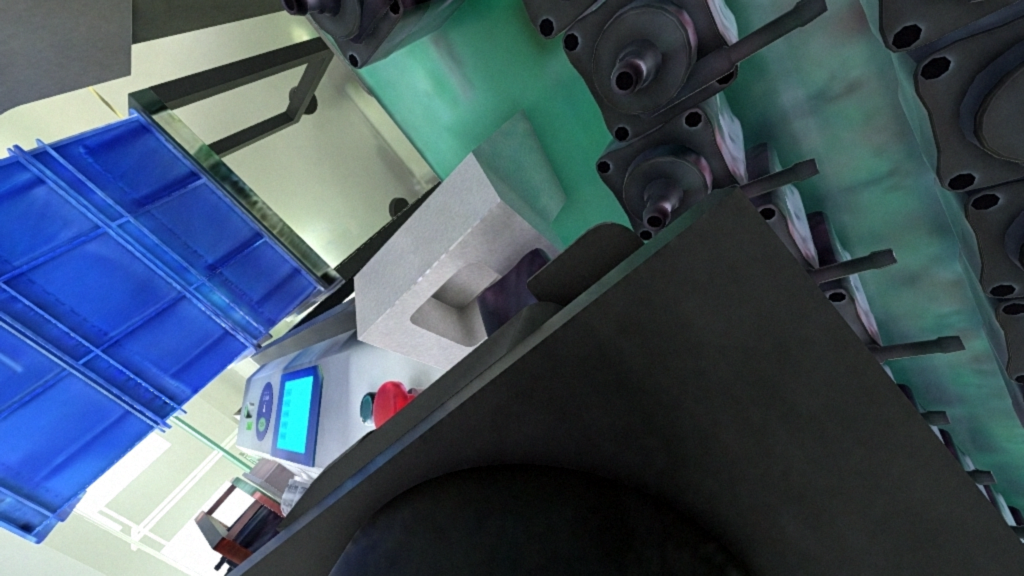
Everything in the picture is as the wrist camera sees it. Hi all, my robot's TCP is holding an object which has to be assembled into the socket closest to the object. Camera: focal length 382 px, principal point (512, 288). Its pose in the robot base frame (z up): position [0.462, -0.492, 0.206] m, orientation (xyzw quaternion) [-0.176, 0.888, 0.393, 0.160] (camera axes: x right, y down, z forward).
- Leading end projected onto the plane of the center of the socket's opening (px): (523, 280)
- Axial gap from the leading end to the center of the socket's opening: 6.2 mm
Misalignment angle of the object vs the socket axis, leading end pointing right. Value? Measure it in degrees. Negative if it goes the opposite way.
0
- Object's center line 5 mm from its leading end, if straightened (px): (532, 296)
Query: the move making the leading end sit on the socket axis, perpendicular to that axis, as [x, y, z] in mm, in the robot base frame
[16.1, 13.5, 18.1]
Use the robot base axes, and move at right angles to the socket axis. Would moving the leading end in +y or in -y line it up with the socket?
+y
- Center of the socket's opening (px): (471, 308)
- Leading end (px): (528, 289)
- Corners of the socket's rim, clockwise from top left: (404, 321), (471, 256), (532, 297), (471, 349)
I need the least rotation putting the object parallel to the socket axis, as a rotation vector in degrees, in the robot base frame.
[2, 1, 2]
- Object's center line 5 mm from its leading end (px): (532, 296)
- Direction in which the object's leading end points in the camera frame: [-0.33, -0.68, 0.65]
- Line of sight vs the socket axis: 47 deg
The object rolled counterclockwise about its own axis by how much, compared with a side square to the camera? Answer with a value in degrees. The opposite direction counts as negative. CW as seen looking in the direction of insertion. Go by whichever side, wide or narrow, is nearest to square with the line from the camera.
19
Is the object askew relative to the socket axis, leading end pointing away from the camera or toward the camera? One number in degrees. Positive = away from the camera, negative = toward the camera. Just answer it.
-3
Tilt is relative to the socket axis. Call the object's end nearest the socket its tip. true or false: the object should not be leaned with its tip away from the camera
false
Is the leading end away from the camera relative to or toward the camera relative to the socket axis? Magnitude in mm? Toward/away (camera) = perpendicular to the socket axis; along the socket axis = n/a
2.9 mm toward
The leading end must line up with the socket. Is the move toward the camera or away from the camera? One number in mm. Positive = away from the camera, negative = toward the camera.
2.9
